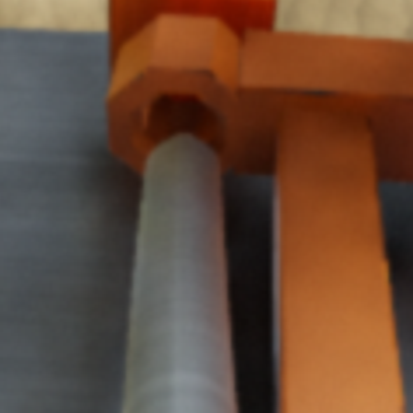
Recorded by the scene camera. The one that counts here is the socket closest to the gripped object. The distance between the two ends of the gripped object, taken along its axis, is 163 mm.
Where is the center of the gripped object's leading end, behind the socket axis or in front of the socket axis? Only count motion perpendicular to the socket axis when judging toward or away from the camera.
in front
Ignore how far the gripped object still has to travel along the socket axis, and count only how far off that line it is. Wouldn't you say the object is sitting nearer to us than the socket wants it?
Yes
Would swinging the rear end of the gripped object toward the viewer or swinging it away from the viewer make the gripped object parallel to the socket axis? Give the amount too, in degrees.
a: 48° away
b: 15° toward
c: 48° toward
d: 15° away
d
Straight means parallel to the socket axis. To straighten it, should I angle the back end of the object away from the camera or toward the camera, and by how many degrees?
Away from the camera, 15 degrees
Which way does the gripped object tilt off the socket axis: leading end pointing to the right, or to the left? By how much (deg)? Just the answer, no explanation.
2° left
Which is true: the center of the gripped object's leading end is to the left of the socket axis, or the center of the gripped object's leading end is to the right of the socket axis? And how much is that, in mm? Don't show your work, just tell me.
1 mm right
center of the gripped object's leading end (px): x=184, y=145
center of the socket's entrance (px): x=178, y=130
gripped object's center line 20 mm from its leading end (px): x=180, y=272
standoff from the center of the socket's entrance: 5 mm
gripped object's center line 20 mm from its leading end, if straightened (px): x=163, y=330
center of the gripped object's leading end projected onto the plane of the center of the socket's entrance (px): x=188, y=111
